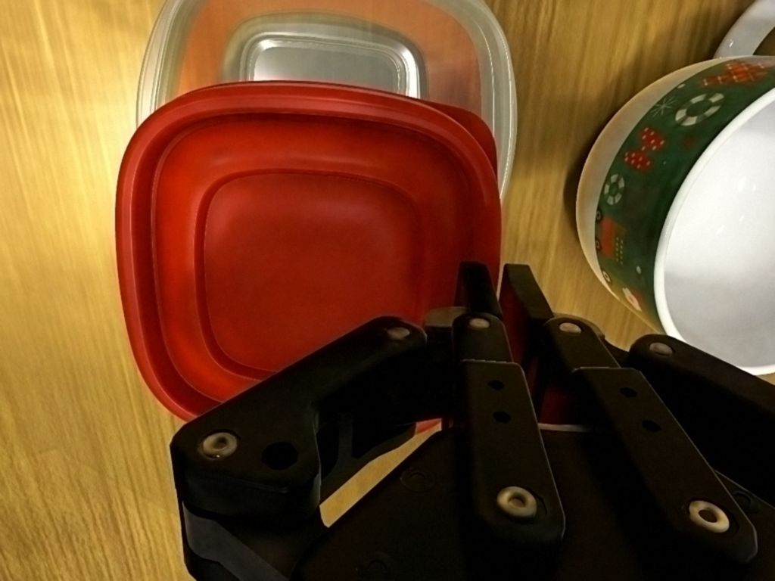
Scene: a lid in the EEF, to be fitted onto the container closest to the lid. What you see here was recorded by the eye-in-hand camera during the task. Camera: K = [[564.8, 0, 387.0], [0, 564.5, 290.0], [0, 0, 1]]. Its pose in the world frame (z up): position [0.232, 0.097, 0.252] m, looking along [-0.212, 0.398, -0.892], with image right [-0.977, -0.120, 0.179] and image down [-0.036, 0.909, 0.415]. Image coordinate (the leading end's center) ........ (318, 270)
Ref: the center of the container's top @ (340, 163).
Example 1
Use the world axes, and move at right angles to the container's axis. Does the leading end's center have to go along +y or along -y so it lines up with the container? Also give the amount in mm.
-y, 32 mm
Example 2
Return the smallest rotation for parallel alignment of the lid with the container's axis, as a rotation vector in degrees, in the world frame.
[-2, -9, 0]
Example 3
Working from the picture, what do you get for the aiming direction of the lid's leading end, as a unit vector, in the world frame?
[-0.16, 0.04, -0.99]
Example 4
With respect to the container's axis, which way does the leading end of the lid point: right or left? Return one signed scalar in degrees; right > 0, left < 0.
8
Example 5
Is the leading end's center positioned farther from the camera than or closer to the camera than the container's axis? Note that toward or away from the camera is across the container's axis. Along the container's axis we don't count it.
farther
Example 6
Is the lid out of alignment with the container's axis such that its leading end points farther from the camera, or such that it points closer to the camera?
farther
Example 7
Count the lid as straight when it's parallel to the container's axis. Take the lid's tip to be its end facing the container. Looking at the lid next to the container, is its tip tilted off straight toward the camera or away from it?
Its tip is tilted off away from the camera.
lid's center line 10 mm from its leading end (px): (315, 282)
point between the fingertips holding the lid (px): (488, 291)
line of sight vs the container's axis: 13 degrees
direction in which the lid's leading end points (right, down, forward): [-0.02, -0.37, 0.93]
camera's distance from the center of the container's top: 18.0 cm
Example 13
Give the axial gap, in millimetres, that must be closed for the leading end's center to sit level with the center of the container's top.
Hard to tell from nearly end-on: about 0 to 14 mm. A side view would settle it.
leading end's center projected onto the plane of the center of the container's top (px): (316, 259)
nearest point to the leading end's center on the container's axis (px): (344, 171)
